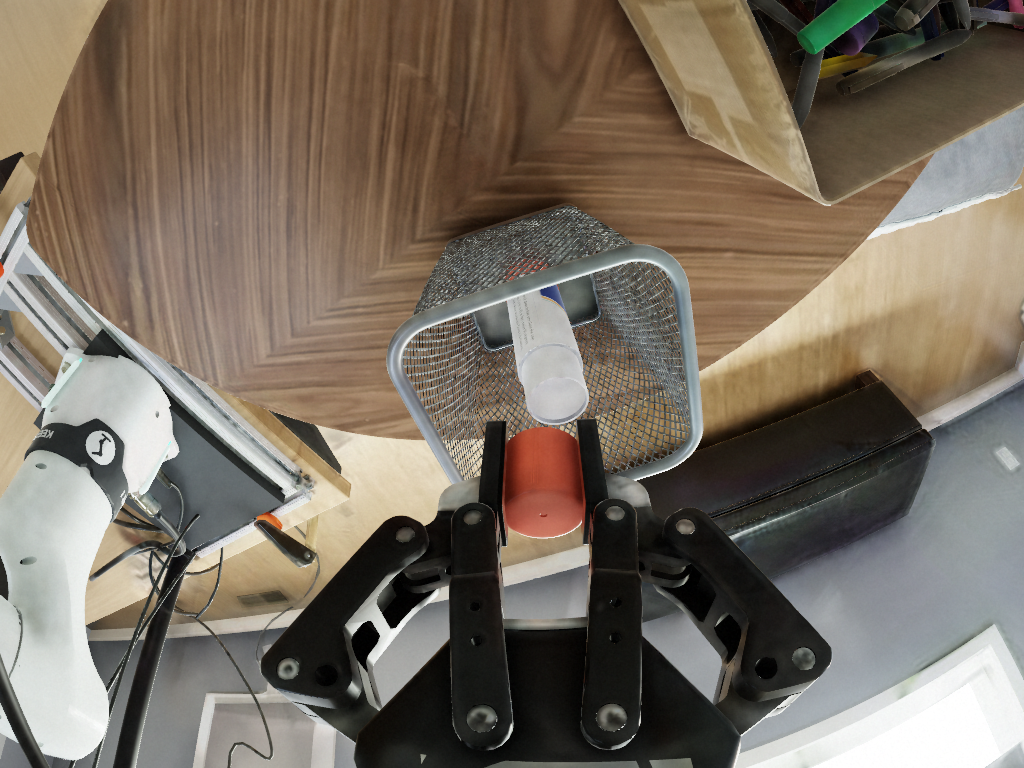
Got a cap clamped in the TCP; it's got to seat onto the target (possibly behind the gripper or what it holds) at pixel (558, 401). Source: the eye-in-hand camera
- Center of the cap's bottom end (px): [542, 455]
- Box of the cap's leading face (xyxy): [503, 426, 581, 480]
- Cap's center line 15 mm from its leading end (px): [543, 488]
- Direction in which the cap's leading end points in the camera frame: [0.03, -0.62, 0.79]
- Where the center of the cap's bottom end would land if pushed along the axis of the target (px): [535, 415]
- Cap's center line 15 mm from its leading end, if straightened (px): [548, 488]
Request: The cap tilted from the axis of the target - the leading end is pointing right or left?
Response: Right
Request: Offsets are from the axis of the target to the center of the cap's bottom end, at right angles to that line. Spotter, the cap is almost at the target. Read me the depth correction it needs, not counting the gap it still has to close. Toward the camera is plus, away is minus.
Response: +4.5 mm
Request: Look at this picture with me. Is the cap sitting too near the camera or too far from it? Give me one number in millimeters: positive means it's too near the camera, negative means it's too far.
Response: -4.5 mm
